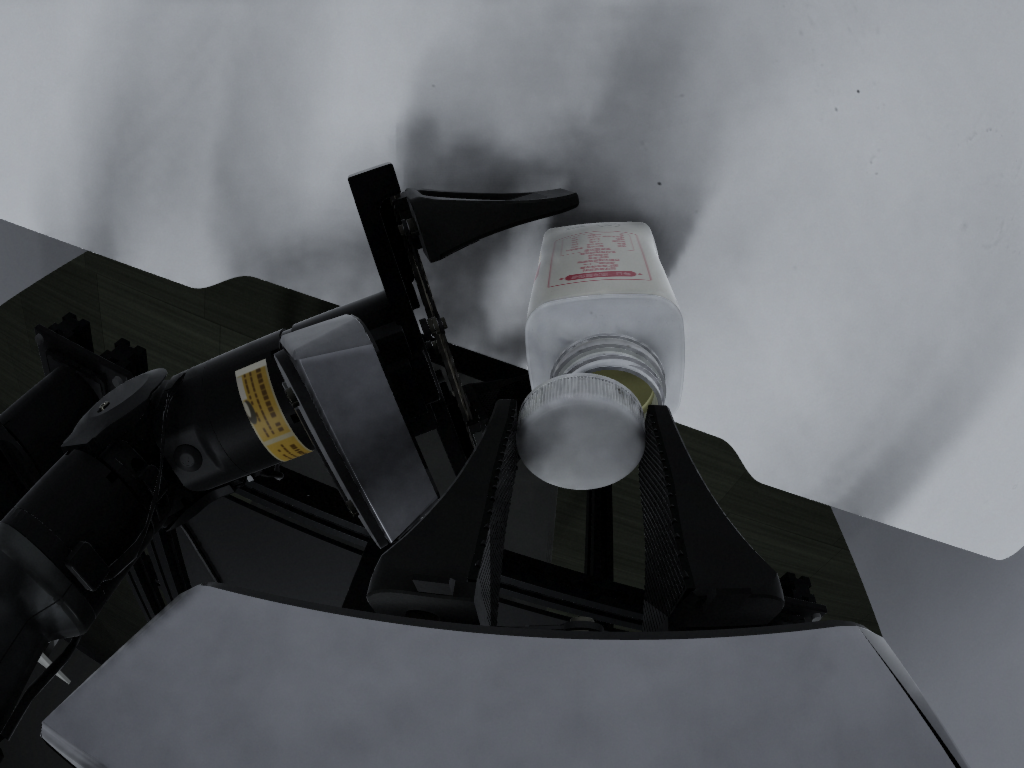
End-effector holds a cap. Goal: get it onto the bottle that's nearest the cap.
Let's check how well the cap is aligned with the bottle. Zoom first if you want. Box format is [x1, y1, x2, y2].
[430, 280, 710, 560]
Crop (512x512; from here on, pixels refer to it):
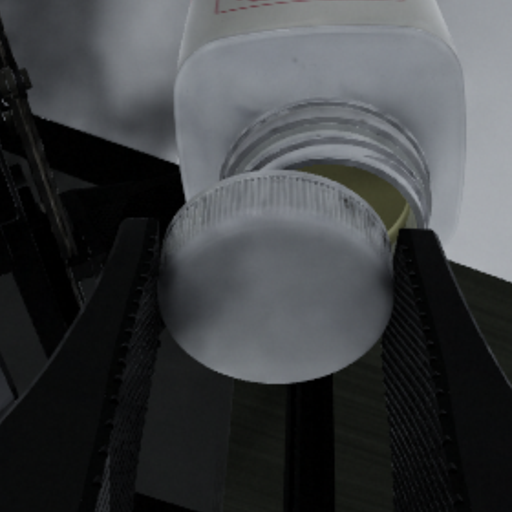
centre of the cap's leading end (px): (276, 262)
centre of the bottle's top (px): (327, 243)
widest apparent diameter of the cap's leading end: 230 px
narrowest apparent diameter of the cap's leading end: 174 px
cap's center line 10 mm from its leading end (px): (276, 302)
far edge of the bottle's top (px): (326, 319)
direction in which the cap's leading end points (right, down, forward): [0.11, -0.60, 0.79]
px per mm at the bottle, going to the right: 5.7
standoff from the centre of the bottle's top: 5.5 mm
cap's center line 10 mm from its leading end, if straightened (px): (275, 300)
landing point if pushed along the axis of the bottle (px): (277, 243)
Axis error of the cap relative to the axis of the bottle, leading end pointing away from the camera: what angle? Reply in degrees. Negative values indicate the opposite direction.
-3.5
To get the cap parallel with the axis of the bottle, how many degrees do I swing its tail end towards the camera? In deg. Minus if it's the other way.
3.5
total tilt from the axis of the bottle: 3.5°
